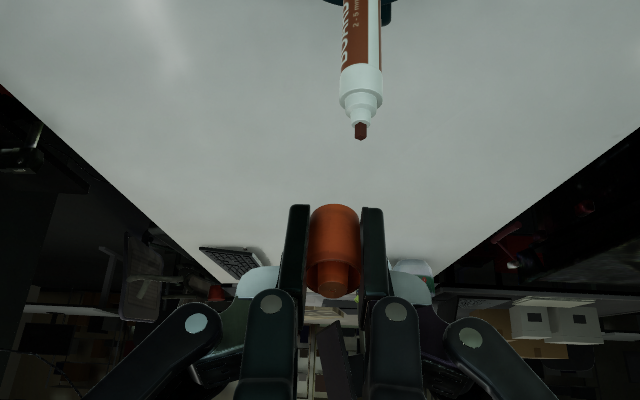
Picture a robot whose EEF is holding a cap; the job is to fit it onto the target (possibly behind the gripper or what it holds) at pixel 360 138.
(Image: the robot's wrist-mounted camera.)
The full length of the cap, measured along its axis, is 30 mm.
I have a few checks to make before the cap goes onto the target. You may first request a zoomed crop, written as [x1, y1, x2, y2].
[220, 110, 430, 320]
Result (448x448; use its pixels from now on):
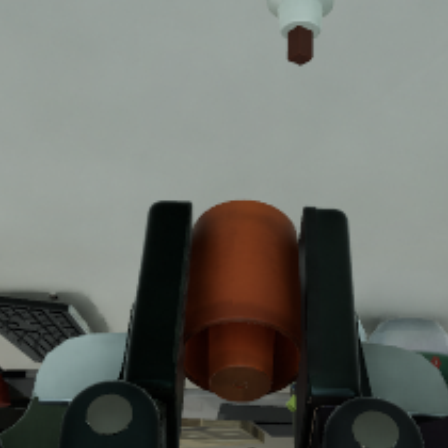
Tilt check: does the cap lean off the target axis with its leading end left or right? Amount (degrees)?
1 degree left
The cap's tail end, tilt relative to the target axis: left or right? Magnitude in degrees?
1 degree right
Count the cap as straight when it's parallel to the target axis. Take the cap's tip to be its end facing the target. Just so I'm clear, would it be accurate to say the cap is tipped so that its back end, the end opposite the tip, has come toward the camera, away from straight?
Yes
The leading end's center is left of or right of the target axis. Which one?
left
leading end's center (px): [244, 237]
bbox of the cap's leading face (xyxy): [191, 198, 297, 273]
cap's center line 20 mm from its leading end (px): [241, 329]
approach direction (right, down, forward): [0.04, -0.93, 0.36]
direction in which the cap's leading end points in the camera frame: [0.05, -0.67, 0.74]
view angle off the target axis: 60 degrees
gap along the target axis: 34.8 mm
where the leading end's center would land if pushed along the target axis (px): [250, 59]
